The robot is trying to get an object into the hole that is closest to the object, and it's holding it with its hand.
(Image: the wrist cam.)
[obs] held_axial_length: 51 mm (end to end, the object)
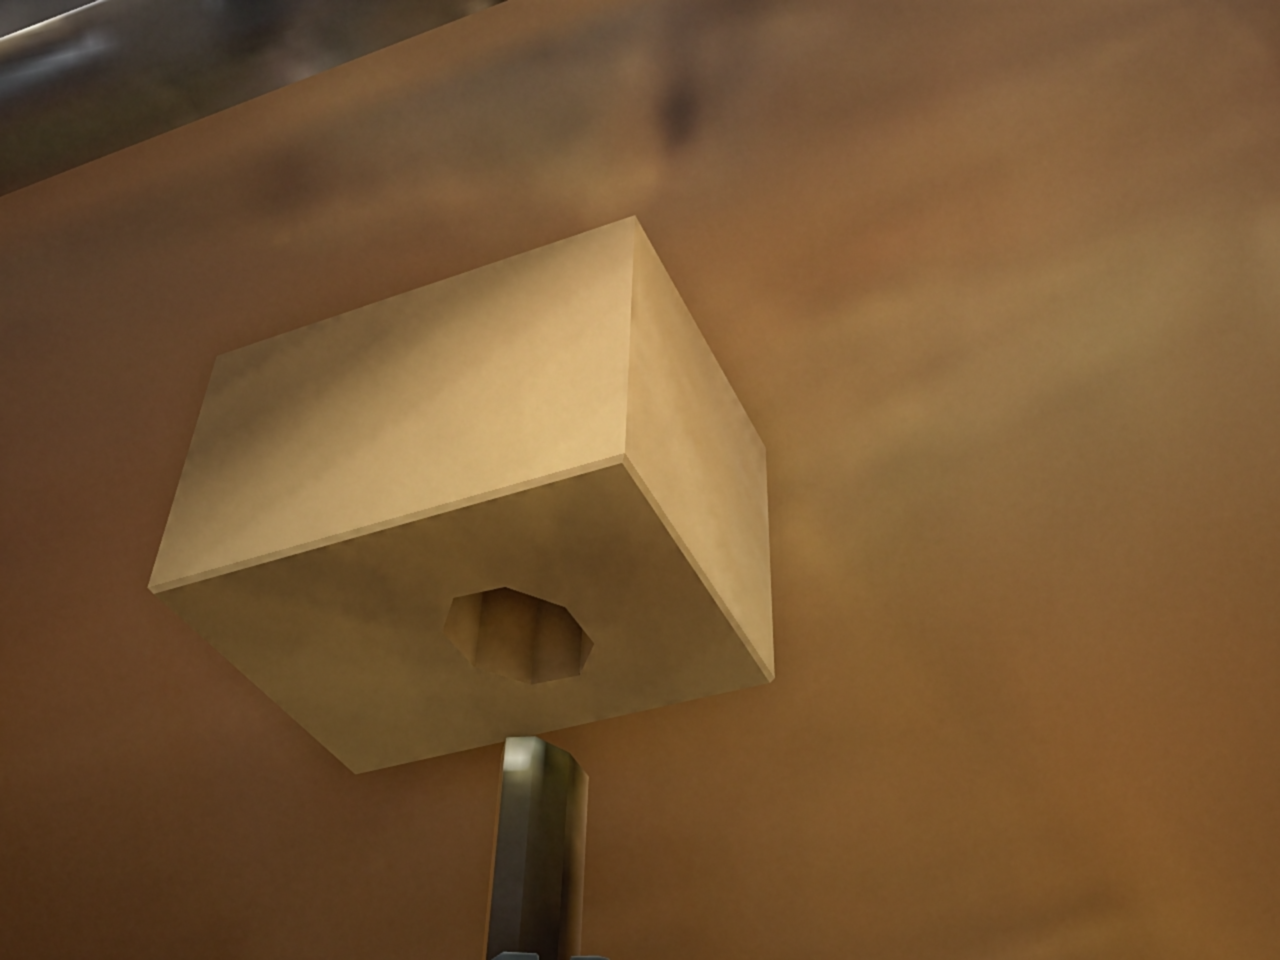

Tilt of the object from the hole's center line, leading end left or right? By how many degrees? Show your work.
Leading end at (545, 759)
10 mm back along its center line: (537, 867)
If it were straight, that would be at (537, 868)
The difference has a component of 0.6 px right
At about 12.47 px/mm, that's 0.6 / 12.47 = 0.0 mm
Its tail end leans asin(0.0 / 10) = 0° that way
Final answer: 0 degrees
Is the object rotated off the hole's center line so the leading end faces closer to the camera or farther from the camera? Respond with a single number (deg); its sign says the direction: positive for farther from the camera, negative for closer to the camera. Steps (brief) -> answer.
If it were straight, the object would be seen about 59° from end-on
It's seen about 58° from end-on
Its tail end leans 59 - 58 = 1° closer to the camera, so its leading end points farther from the camera
Final answer: 1
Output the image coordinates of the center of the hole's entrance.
(518, 637)
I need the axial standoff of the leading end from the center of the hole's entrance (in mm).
12.3
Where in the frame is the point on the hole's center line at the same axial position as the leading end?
(507, 757)
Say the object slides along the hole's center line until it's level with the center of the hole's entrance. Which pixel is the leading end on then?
(554, 640)
